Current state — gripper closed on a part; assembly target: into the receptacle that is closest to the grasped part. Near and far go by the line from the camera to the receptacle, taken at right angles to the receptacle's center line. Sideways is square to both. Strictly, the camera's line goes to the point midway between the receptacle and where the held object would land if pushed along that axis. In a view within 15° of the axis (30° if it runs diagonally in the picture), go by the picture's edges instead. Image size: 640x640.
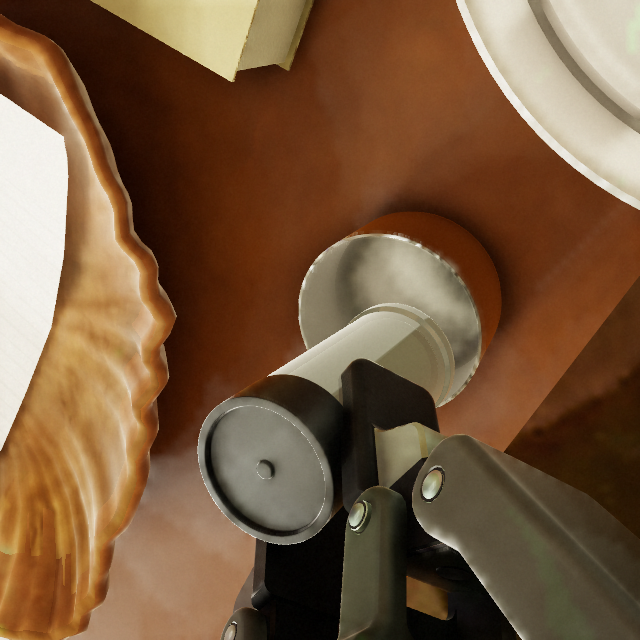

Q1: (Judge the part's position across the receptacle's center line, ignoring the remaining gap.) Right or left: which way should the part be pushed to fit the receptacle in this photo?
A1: It should be pushed to the left.
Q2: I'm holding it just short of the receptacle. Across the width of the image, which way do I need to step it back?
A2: To the left.
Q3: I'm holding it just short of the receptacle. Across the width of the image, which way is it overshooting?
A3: To the right.
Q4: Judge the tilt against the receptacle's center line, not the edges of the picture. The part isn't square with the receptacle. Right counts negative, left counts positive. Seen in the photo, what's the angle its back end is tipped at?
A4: 5°
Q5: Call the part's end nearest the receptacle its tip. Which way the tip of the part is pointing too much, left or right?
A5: It points too much to the right.
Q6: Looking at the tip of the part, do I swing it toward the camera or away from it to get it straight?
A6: Toward
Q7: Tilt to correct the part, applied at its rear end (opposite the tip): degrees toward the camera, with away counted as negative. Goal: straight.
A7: -4°
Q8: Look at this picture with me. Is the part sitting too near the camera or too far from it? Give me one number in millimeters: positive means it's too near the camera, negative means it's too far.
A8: -3.5 mm
